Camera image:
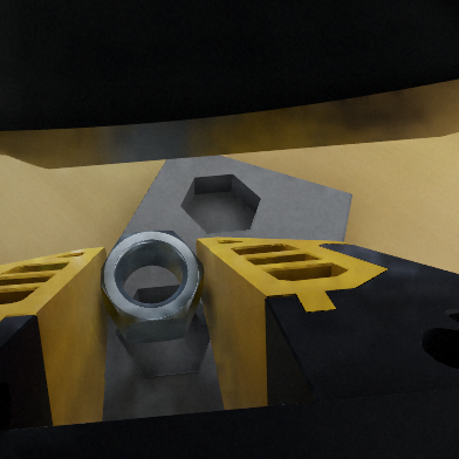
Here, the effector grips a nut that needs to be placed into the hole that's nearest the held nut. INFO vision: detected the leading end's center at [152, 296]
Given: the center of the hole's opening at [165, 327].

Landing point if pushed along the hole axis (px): [154, 328]
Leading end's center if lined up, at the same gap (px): [164, 294]
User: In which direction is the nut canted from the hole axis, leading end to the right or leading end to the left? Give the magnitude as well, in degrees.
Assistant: 0.8 degrees left
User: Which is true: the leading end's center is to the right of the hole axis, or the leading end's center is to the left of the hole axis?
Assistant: Left
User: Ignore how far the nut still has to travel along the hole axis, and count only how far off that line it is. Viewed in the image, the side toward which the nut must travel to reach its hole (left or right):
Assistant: Right
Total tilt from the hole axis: 1.4 degrees
